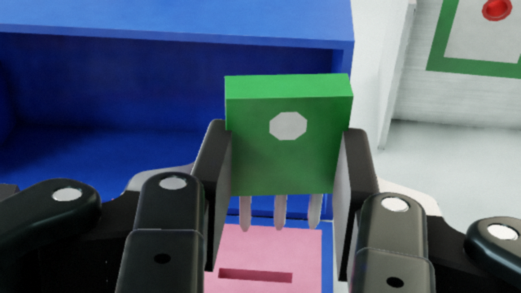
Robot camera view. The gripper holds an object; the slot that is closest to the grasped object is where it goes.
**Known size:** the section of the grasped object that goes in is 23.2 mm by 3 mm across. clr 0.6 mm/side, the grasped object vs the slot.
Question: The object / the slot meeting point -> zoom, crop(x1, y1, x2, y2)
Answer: crop(140, 3, 430, 293)
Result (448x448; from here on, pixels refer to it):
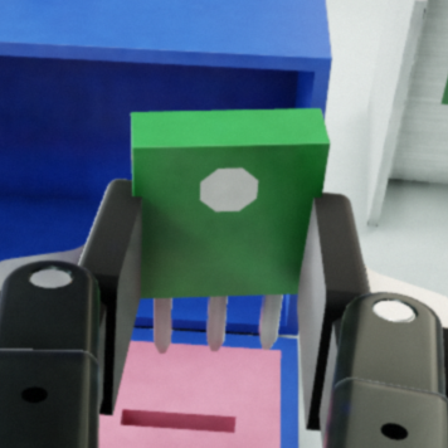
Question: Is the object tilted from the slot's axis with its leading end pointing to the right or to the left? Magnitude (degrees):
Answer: left, 1°
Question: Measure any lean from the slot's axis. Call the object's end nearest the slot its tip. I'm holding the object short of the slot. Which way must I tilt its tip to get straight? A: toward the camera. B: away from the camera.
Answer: B
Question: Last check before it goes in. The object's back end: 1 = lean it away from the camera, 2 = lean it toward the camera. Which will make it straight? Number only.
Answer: 2
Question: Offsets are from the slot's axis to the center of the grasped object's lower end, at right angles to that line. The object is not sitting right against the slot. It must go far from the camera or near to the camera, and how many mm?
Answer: Far from the camera, by 2.6 mm.
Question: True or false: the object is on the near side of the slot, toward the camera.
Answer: True
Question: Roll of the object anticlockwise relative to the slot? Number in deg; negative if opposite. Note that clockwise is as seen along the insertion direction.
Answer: 8
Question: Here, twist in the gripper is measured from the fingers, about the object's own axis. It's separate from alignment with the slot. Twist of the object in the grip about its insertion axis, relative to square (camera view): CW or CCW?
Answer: CCW
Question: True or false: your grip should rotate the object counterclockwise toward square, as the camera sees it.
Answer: False
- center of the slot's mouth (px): (178,420)
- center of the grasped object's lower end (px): (214,349)
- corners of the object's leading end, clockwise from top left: (157,348), (269,344), (271,351), (158,355)
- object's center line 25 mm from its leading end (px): (220,258)
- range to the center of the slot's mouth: 21.2 cm
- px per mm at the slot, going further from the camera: 4.0
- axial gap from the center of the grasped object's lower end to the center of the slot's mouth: 29.8 mm
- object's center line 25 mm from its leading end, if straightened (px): (218,264)
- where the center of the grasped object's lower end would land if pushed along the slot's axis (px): (210,432)
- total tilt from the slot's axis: 3°
